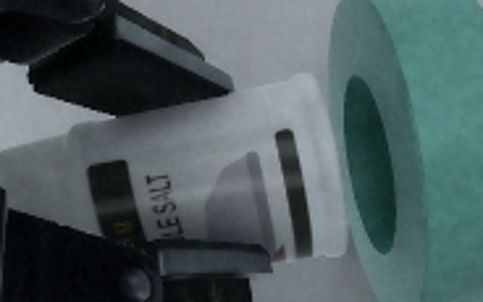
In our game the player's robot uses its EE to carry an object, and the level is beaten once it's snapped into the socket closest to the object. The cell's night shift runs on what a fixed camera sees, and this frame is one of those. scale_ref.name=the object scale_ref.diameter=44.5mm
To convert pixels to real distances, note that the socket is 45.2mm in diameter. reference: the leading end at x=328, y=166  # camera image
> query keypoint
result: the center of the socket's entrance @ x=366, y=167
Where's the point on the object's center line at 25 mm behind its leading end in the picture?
x=224, y=184

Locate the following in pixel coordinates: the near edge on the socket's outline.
x=391, y=164

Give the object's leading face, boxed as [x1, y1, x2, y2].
[309, 72, 350, 254]

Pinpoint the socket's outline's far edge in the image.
x=348, y=170

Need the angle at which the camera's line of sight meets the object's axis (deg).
83

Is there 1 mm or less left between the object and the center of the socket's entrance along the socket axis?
No

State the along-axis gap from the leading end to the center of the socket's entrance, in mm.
10

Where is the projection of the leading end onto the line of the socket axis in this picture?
x=328, y=174

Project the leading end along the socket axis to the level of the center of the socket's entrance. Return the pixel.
x=367, y=159

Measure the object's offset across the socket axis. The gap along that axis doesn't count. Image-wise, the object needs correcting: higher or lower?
Lower

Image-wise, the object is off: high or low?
High

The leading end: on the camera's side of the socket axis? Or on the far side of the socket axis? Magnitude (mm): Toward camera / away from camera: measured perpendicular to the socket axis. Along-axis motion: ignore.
Hard to tell from this view: probably between 11 mm to the camera's side and 1 mm to the far side. A closer look or another angle would help.
